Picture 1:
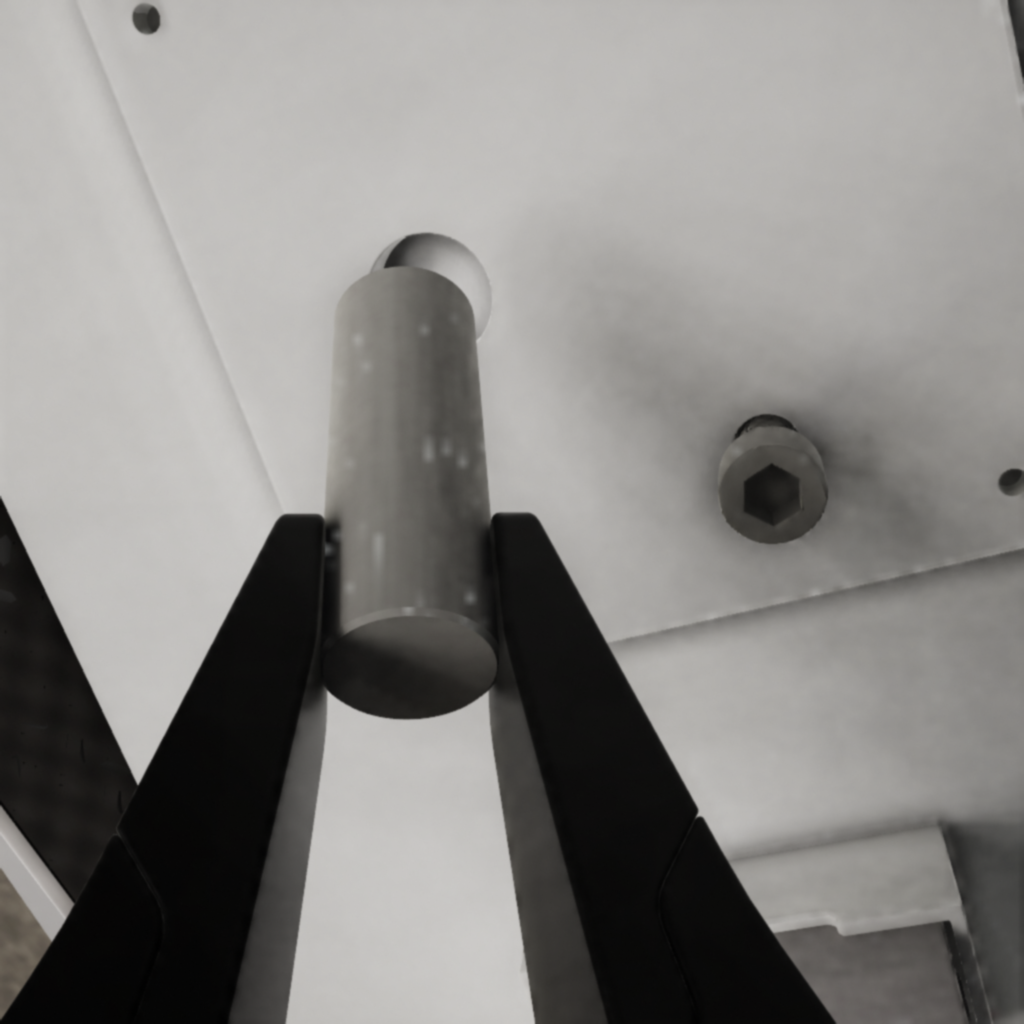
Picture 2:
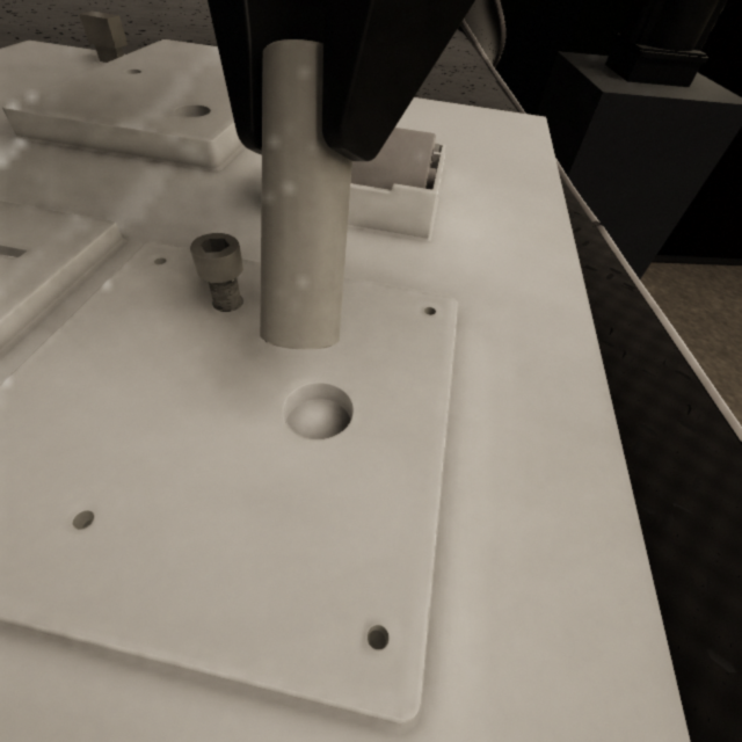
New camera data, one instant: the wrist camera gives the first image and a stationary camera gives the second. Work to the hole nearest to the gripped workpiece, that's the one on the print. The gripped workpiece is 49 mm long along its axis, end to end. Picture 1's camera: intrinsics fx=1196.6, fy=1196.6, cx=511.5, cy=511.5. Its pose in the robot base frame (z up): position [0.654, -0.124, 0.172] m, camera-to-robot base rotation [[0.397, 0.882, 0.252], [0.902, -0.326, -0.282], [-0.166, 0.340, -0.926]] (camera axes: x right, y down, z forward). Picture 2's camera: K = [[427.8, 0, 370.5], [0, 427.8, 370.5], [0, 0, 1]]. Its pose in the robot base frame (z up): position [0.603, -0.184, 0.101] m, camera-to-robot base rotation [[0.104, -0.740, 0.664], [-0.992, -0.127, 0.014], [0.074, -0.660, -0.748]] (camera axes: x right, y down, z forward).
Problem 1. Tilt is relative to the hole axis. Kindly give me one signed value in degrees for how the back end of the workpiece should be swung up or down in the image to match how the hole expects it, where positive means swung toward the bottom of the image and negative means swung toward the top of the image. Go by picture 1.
-26°
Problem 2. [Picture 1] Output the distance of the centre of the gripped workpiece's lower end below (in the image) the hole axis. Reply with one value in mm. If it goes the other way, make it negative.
-1.5
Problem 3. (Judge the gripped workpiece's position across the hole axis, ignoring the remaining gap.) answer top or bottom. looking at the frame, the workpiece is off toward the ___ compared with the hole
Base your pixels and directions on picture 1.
top
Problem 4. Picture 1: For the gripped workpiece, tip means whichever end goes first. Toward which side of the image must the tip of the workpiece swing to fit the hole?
Right
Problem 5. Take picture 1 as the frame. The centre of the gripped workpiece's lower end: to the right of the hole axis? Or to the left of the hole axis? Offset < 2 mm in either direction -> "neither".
Right
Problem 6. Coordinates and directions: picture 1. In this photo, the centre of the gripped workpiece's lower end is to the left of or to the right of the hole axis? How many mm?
Right, 2.8 mm
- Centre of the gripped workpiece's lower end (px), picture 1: (404, 322)
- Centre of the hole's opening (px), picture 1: (429, 298)
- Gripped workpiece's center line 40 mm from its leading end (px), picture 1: (409, 589)
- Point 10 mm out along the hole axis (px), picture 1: (411, 312)
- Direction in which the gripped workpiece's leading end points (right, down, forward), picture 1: [-0.07, -0.72, 0.69]
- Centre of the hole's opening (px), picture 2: (318, 409)
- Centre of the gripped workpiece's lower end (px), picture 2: (300, 338)
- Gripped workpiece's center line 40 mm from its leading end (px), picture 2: (309, 119)
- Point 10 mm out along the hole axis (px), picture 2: (317, 383)
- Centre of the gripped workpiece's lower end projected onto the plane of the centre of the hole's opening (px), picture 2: (305, 408)
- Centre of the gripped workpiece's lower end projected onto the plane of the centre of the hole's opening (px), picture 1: (449, 287)
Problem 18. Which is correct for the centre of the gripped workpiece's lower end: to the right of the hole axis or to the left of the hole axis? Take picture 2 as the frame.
Left
